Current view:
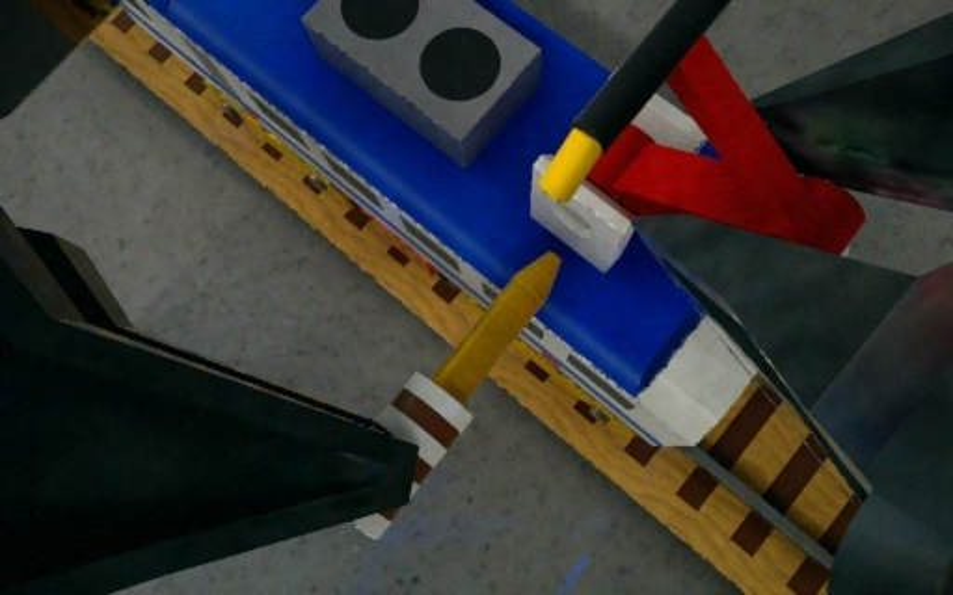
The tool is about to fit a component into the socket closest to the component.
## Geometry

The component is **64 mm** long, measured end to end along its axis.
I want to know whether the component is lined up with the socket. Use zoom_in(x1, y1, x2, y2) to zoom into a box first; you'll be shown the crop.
zoom_in(430, 200, 640, 410)
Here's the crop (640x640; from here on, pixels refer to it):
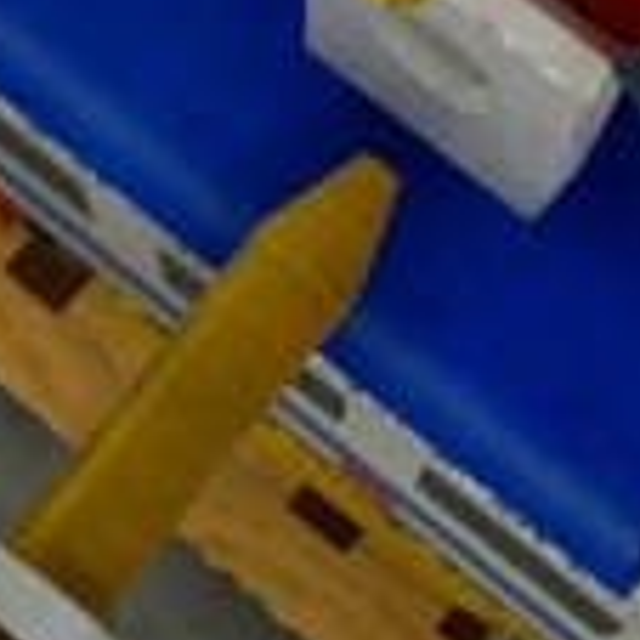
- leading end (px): (380, 171)
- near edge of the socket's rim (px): (449, 40)
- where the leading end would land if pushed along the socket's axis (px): (458, 78)
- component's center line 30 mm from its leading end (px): (100, 520)
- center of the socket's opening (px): (435, 57)

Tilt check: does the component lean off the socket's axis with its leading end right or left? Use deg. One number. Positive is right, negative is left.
-1

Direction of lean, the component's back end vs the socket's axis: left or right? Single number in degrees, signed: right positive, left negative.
1
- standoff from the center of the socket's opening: 0.0083 m
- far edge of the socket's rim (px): (422, 73)
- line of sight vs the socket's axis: 74°

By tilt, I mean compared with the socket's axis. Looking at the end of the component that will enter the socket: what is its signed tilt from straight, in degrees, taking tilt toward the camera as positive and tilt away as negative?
-7°
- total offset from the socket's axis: 0.0021 m
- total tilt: 8°
